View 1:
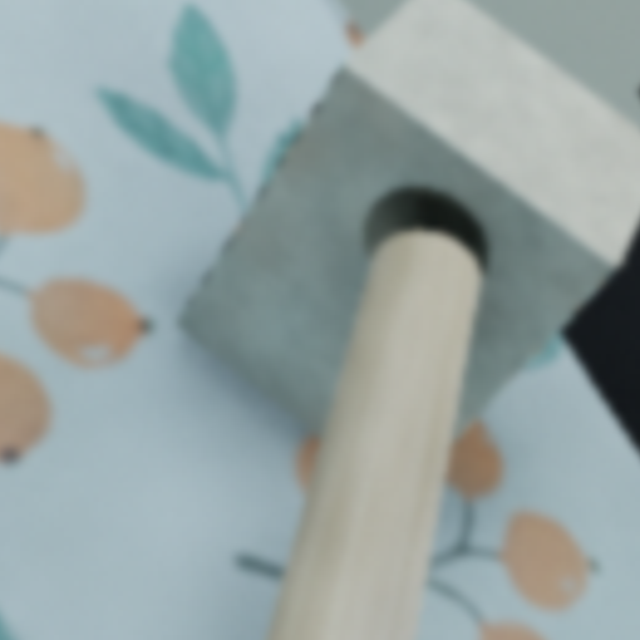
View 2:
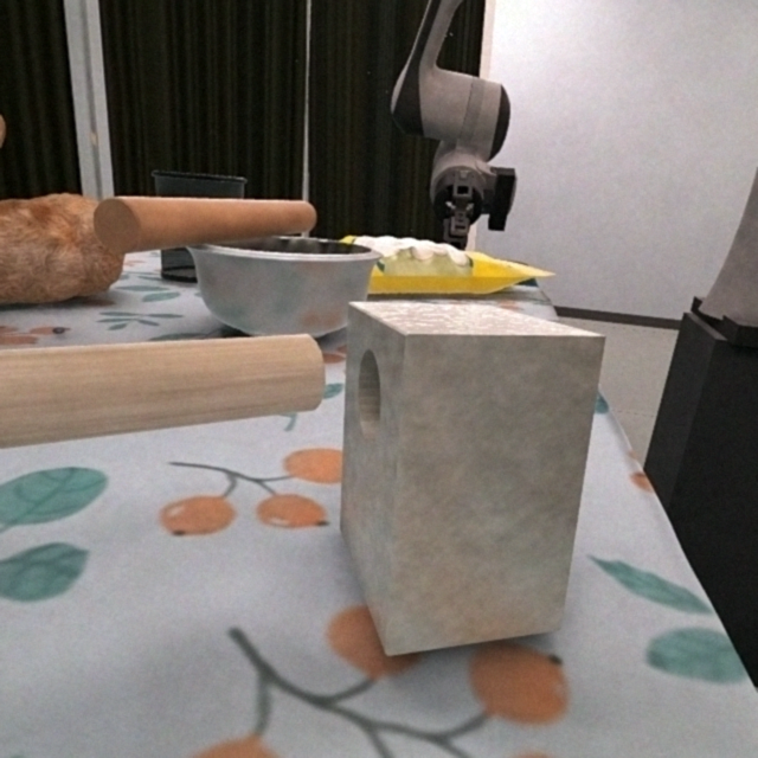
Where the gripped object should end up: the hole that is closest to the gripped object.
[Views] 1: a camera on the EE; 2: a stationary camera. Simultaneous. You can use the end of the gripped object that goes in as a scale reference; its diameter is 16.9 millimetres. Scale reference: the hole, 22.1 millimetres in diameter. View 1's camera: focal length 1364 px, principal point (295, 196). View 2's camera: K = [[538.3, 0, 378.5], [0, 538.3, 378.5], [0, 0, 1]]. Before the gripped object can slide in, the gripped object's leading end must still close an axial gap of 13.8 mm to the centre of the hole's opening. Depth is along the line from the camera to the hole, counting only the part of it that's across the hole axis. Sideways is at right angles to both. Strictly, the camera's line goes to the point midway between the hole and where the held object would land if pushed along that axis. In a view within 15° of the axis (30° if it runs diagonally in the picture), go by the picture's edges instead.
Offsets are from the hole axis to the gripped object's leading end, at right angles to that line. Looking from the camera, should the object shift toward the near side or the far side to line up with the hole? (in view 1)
Far side
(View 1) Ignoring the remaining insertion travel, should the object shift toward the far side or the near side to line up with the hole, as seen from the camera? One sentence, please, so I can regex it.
It should shift toward the far side.
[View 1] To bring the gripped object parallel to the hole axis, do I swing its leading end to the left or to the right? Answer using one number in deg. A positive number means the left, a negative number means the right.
-14.2
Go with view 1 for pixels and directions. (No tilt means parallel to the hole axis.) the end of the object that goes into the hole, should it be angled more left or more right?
right
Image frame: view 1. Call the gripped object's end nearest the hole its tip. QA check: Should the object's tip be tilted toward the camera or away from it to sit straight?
The tip should be tilted 1.6° away from the camera.
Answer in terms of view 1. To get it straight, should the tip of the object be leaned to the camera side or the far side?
Lean it 1.6° to the far side.
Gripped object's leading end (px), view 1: (426, 270)
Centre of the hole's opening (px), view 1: (425, 246)
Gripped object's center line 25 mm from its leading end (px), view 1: (400, 383)
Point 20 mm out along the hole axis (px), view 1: (380, 307)
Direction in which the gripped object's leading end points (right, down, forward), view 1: [0.22, -0.59, 0.78]
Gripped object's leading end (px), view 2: (311, 372)
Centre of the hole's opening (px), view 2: (368, 396)
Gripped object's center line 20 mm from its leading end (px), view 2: (220, 380)
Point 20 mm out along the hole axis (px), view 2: (282, 398)
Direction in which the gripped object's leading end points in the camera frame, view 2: [0.87, -0.09, 0.48]
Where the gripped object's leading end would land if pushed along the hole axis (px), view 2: (372, 371)
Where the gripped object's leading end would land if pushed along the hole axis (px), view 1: (455, 229)
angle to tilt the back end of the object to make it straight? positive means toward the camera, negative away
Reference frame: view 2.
-13.6°
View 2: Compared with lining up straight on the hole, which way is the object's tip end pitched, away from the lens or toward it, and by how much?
Away from the lens, 13.6°
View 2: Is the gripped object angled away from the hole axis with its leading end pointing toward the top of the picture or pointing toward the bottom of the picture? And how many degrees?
4.6° up
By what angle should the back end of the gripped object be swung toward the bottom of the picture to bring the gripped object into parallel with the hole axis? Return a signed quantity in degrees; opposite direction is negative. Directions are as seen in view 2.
-4.6
